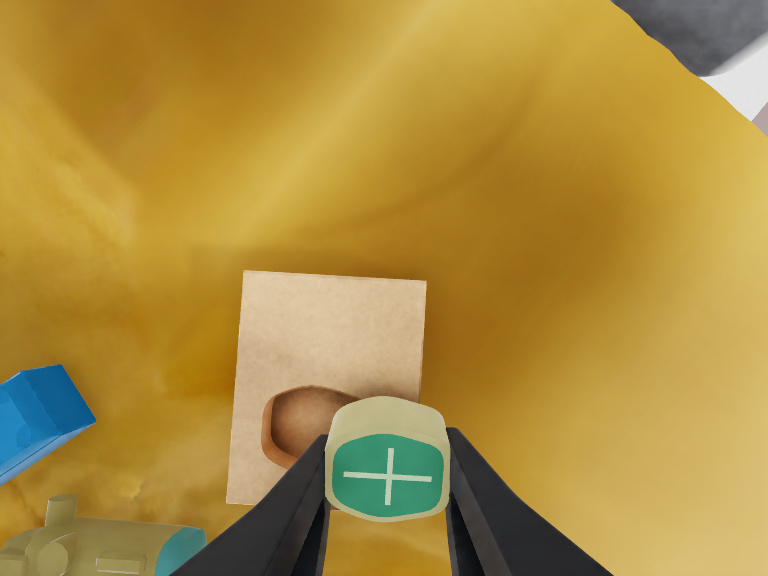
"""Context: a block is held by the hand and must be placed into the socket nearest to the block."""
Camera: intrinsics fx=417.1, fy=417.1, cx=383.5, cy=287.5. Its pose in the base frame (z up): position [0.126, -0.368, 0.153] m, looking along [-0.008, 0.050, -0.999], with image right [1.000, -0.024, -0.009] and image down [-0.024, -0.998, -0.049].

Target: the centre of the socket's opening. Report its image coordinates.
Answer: (315, 430)

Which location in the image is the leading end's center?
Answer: (387, 440)

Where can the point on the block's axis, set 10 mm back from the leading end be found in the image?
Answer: (387, 461)

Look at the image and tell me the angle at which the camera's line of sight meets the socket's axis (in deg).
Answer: 19

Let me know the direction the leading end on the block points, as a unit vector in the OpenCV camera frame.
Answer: [0.01, -0.15, 0.99]

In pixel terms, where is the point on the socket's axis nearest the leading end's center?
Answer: (310, 438)

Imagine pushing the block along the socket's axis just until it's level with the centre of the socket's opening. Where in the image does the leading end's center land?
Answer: (387, 431)

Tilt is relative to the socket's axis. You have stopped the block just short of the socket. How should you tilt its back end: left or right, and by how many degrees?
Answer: Left, 3°

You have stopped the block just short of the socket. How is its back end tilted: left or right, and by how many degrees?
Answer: Right, 3°

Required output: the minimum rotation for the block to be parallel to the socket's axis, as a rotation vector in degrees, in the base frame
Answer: [-12, 0, 0]

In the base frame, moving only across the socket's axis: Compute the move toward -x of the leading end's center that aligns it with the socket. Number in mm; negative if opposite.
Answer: 20.5

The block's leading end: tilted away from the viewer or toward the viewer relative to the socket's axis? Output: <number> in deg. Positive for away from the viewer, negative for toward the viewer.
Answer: -11

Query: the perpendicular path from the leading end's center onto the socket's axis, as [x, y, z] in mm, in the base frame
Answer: [-20.5, 0.8, 0.0]

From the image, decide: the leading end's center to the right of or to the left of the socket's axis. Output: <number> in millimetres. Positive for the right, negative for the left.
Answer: 19.8

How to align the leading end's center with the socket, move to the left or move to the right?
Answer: Left

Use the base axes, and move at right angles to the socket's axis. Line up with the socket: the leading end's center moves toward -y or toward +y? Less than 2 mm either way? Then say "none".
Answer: none

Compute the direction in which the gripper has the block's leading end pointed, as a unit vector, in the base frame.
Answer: [0.00, 0.20, -0.98]

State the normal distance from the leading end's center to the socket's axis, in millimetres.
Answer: 20.5
